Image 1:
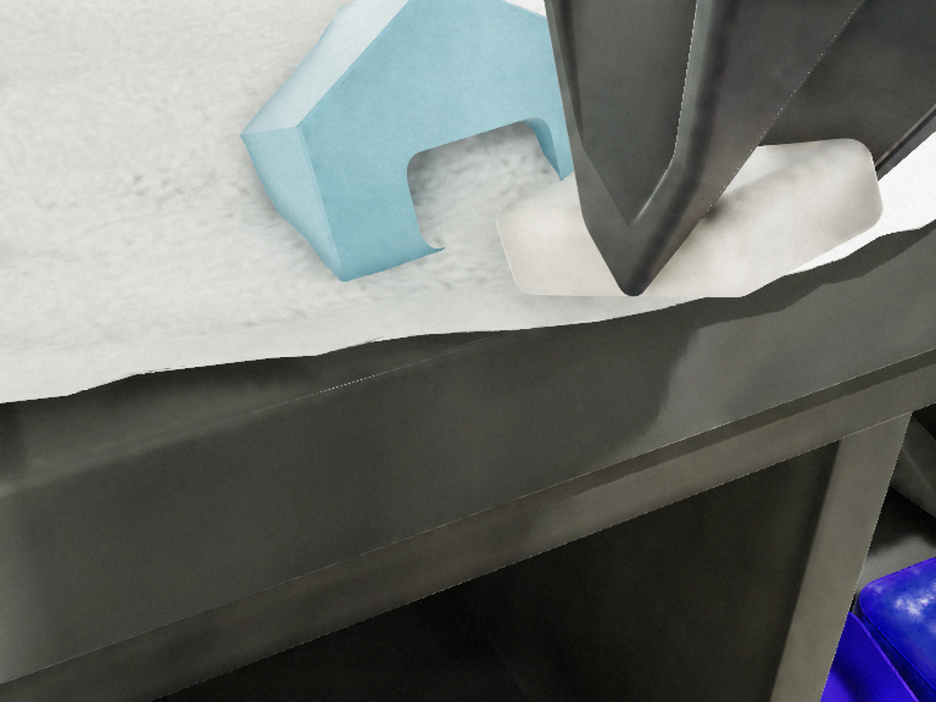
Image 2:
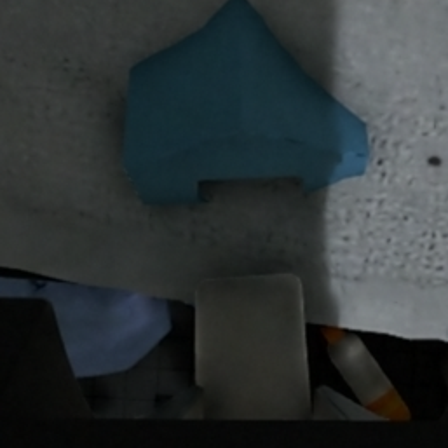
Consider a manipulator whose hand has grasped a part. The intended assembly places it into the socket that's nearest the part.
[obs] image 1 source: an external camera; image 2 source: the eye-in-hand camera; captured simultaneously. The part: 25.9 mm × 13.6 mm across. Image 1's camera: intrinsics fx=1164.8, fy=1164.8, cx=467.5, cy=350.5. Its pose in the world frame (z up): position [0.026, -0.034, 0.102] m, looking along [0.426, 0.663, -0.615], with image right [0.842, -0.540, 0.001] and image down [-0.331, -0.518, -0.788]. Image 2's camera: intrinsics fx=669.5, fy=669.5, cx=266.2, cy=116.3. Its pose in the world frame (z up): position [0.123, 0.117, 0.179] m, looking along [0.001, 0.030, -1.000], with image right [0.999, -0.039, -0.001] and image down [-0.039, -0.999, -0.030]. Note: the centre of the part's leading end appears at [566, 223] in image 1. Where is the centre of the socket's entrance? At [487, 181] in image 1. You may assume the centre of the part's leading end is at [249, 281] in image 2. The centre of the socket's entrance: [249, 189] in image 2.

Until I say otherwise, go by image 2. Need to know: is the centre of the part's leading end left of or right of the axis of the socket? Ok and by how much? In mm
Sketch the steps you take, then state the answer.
Leading end at [249, 281], socket at [249, 189]
Gap along the axis ≈ 21.7 mm
Pushed straight in, it lands at [247, 199]
Its miss has a component of 2.0 px left
Scale that way ≈ 3.85 px/mm
Offset = 2.0 / 3.85 = 0.5 mm
Answer: left, 0.5 mm

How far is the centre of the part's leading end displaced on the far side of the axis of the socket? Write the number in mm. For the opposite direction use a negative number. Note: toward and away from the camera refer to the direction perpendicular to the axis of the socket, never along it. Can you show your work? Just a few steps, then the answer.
Image 2: leading end at [249, 281], socket at [249, 189]
Image 1: leading end at [566, 223], socket at [487, 181]
Let g be the gap along the axis, d the offset away from image 2's camera, and s the offset to the right in image 2
s ≈ -0.5 mm
In image 2 it looks 22.5 mm out along the axis: 0.93 g + 0.37 d = 22.5
In image 1 it looks 6.3 mm across the axis (down is positive): 0.98 d - 0.21 s = 6.3
Solving: g = 21.7 mm, d = 6.3 mm
Answer: 6.3

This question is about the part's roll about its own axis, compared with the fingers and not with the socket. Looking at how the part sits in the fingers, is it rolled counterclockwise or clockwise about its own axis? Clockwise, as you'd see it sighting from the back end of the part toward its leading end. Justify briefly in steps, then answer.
Across its leading end, its midline runs from [200, 285] to [298, 277]
Square in the fingers, that would run from [199, 283] to [298, 278]
So it's rolled about 6° counterclockwise
Answer: counterclockwise

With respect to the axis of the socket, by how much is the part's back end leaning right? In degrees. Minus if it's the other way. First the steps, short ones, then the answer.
Leading end at [249, 281]
30 mm back along its center line: [255, 411]
If it were straight, that would be at [252, 412]
The difference has a component of 2.7 px right
At about 4.41 px/mm, that's 2.7 / 4.41 = 0.6 mm
Its back end leans asin(0.6 / 30) = 1° that way, so its leading end points left
Answer: 1

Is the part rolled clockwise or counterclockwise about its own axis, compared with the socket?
counterclockwise

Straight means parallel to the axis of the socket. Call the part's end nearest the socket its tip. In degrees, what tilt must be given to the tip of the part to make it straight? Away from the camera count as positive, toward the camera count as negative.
-2°

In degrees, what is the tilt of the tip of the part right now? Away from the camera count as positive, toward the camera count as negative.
+2°

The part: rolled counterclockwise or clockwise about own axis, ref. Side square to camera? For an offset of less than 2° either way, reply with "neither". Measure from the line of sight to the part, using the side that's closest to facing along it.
counterclockwise

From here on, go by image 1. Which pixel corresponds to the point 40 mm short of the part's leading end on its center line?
[759, 215]

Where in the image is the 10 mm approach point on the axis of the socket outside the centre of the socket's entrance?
[519, 181]

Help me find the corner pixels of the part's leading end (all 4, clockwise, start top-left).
[486, 212], [617, 155], [640, 234], [513, 294]

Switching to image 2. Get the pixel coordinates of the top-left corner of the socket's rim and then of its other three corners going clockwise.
[190, 180], [304, 175], [303, 198], [198, 203]

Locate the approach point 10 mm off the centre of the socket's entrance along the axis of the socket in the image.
[250, 227]

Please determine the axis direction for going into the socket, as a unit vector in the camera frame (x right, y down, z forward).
[-0.03, -0.88, 0.47]

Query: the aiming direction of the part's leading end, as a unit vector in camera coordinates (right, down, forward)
[-0.06, -0.86, 0.50]

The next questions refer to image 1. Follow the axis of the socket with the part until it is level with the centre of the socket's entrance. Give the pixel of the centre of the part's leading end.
[492, 220]

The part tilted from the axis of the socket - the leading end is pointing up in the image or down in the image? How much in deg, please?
down, 2°

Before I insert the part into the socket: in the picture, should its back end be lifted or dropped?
Dropped
